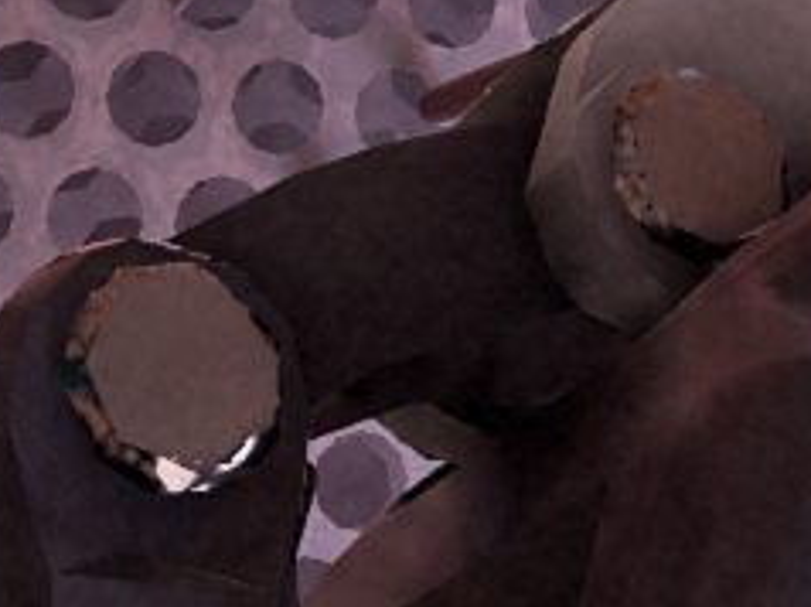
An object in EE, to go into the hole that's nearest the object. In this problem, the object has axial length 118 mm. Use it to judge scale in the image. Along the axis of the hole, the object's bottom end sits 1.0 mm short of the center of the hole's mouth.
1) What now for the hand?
Shift the object 3.0 mm to the near side. Then push it straight in.
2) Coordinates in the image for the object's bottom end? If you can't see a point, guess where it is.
(436,107)
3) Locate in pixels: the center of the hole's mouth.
(400,116)
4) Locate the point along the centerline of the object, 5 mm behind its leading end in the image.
(456,99)
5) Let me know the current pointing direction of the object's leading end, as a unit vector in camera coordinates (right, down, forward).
[-0.31, 0.27, 0.91]
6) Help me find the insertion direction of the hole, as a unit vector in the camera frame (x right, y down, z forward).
[-0.29, 0.26, 0.92]
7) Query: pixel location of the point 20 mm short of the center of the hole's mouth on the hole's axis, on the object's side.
(474,86)
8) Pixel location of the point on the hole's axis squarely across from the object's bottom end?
(403,114)
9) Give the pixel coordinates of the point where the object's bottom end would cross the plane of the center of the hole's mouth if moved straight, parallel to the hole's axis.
(433,109)
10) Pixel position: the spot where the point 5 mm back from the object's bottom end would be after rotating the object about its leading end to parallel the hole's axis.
(454,100)
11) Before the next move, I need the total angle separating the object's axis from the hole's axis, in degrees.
2°
